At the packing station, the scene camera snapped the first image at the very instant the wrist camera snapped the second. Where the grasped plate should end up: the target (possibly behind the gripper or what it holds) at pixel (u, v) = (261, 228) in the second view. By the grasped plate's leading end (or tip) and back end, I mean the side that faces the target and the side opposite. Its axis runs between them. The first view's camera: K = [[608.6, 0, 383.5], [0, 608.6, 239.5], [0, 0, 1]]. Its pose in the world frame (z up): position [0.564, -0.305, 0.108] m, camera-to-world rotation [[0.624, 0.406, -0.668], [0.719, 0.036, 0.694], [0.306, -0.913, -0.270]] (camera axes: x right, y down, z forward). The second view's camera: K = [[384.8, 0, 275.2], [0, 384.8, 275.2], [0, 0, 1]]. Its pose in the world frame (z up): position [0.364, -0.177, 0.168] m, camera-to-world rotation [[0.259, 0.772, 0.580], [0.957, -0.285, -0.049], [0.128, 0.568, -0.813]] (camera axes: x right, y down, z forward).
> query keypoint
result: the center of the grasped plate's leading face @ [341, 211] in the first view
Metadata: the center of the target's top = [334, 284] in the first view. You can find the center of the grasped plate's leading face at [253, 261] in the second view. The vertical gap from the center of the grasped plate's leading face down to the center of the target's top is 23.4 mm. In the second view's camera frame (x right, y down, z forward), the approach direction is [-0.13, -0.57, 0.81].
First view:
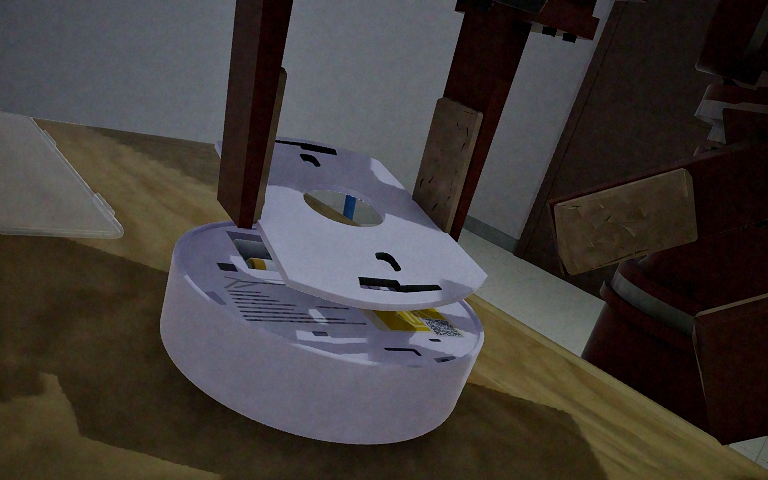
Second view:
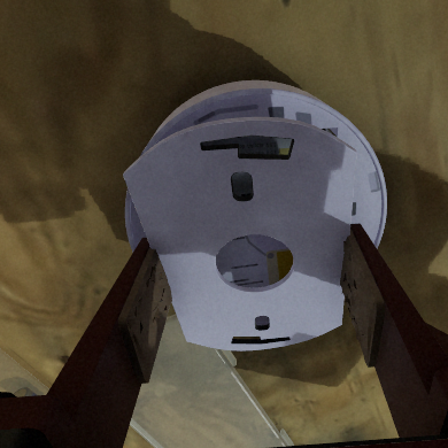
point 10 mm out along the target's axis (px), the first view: [343, 255]
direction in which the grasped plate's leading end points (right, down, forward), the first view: [-0.31, 0.84, 0.44]
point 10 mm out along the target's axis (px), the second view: [263, 242]
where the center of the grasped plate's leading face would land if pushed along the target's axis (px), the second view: [248, 228]
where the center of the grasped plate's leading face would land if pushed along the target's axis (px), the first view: [319, 282]
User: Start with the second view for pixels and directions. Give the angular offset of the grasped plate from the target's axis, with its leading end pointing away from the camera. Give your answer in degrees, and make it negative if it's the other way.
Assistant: -10
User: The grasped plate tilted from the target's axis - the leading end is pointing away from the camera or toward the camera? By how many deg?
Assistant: toward, 10 deg
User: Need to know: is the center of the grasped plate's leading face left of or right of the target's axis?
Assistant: left
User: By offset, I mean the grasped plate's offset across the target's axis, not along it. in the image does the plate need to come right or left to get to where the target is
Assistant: right
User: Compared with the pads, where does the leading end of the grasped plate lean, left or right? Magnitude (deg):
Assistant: Hard to tell from this view: somewhere between 28 deg left and 9 deg right. A closer look or another angle would help.
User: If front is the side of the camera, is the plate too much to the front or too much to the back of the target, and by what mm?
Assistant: Too much to the front, 1.3 mm.
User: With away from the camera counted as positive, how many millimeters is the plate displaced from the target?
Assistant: -1.3 mm
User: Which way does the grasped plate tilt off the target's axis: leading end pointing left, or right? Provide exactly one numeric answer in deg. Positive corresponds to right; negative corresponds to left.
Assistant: +5
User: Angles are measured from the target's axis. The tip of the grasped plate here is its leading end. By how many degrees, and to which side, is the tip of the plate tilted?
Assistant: 5° to the right
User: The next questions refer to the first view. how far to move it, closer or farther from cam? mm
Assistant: farther, 1.5 mm
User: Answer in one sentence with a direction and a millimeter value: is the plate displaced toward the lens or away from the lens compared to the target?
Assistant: It is displaced 1.5 mm toward the lens.
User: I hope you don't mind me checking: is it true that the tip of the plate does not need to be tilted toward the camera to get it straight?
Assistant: No
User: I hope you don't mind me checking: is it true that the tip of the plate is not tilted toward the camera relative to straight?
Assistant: Yes
